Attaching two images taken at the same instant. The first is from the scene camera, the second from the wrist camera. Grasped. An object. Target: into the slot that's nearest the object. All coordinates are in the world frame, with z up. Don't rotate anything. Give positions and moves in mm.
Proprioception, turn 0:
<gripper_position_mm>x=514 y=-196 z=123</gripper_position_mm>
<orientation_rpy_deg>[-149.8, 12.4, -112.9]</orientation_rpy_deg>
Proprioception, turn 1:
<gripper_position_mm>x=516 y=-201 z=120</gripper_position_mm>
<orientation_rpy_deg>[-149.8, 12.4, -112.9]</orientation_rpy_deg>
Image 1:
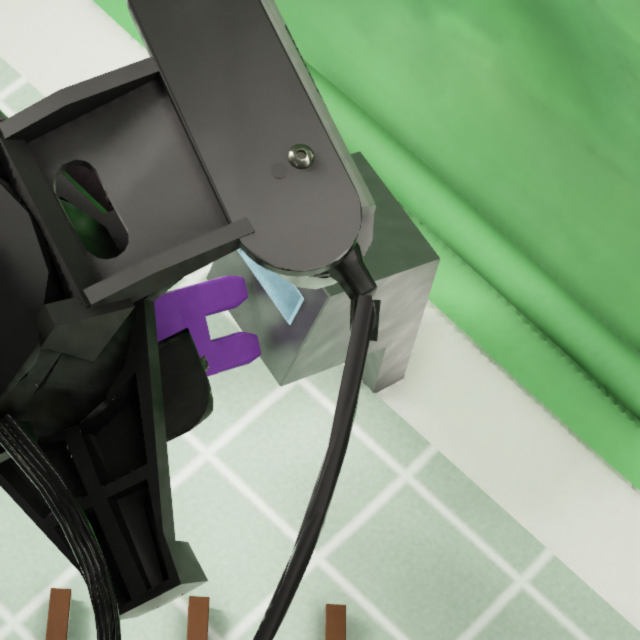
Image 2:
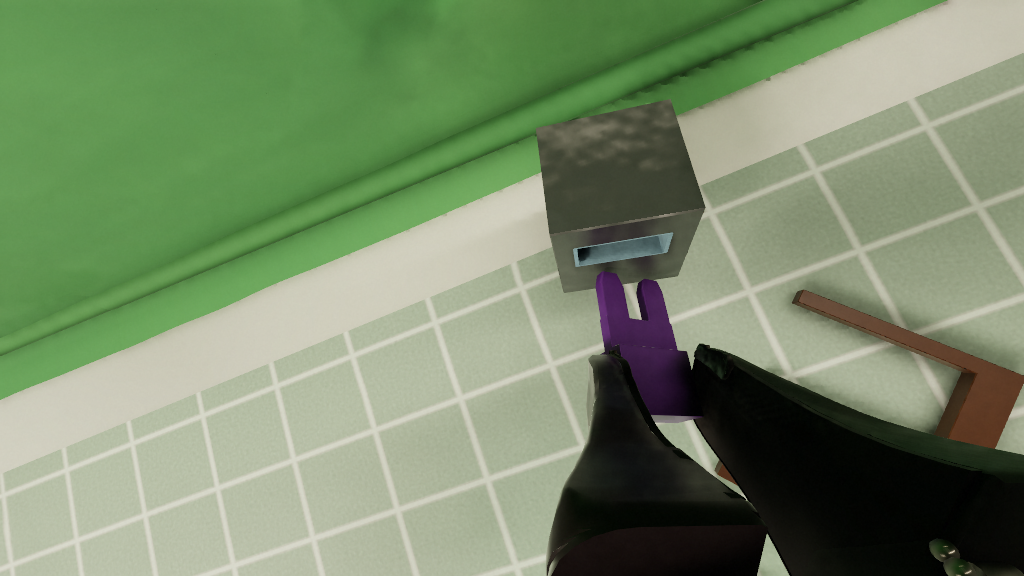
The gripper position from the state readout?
x=516 y=-201 z=120
